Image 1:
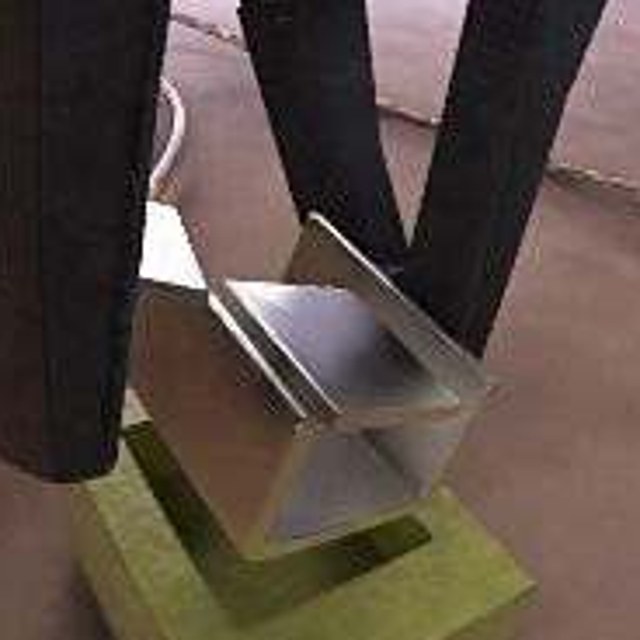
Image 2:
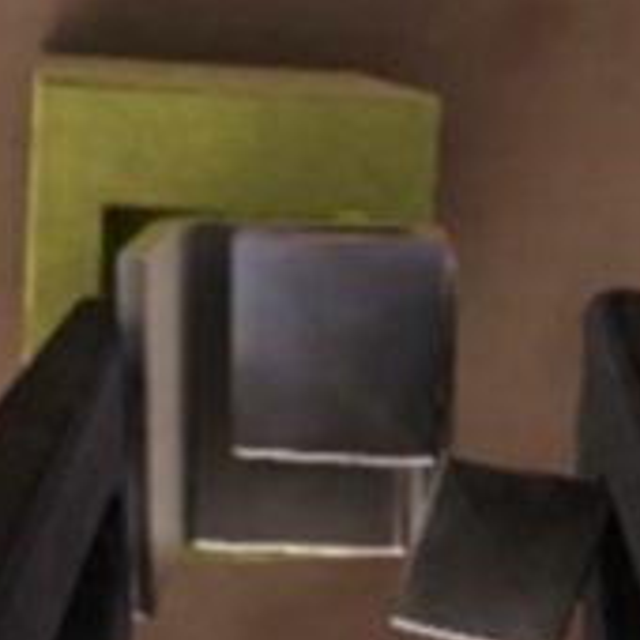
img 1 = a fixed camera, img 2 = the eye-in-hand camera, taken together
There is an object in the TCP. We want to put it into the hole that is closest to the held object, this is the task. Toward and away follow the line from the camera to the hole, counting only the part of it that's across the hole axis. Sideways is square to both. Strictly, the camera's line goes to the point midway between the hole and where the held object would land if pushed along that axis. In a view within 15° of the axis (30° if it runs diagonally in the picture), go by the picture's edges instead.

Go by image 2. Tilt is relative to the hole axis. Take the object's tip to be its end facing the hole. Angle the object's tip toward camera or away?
toward
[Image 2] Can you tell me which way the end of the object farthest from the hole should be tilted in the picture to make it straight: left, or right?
Right
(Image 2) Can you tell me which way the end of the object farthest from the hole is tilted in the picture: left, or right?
Left
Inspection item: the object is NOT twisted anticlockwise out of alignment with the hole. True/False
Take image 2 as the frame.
False
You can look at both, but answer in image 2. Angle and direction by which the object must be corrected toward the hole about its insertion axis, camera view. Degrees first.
3° clockwise
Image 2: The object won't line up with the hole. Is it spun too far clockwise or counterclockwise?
It's spun 3° too far counterclockwise.
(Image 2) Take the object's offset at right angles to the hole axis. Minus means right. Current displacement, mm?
-5 mm
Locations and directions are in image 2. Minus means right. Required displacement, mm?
5 mm
